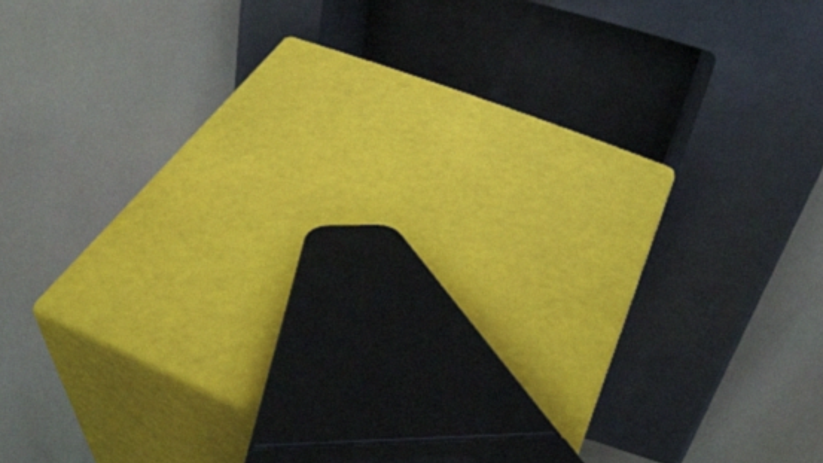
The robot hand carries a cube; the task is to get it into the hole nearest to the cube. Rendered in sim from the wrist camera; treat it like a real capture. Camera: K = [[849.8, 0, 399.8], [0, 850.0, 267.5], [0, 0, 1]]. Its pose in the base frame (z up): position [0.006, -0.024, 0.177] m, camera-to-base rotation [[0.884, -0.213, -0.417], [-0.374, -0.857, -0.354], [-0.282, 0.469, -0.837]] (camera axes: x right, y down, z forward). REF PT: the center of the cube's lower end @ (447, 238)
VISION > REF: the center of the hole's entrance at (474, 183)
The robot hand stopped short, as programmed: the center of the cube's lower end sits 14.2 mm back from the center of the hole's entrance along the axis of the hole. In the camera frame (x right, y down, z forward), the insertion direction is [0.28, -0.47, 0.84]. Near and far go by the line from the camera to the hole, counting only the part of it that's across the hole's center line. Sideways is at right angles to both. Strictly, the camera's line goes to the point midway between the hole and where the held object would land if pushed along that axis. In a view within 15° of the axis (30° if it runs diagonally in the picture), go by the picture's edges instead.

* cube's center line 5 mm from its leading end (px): (436, 258)

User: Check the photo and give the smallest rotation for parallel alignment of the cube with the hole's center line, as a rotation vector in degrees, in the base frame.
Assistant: [-13, 14, 0]

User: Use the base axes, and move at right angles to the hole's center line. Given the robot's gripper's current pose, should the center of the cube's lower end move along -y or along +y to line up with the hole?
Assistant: +y

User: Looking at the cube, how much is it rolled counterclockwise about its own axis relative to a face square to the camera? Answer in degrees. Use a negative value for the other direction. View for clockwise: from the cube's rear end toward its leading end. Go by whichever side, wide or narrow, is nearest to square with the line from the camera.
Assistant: 12.2

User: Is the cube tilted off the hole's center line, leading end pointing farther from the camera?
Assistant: no

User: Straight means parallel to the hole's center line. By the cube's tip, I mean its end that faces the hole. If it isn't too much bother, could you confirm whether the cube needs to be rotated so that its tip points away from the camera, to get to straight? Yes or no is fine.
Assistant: Yes

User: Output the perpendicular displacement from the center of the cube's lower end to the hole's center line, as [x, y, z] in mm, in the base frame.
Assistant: [3.1, 3.5, 0.0]

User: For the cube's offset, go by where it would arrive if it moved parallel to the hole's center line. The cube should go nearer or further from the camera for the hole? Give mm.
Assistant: Nearer, 5 mm.

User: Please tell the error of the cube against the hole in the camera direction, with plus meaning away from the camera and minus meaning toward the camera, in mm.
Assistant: +5 mm

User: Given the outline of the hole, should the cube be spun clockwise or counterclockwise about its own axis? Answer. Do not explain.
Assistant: counterclockwise
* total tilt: 19.0°
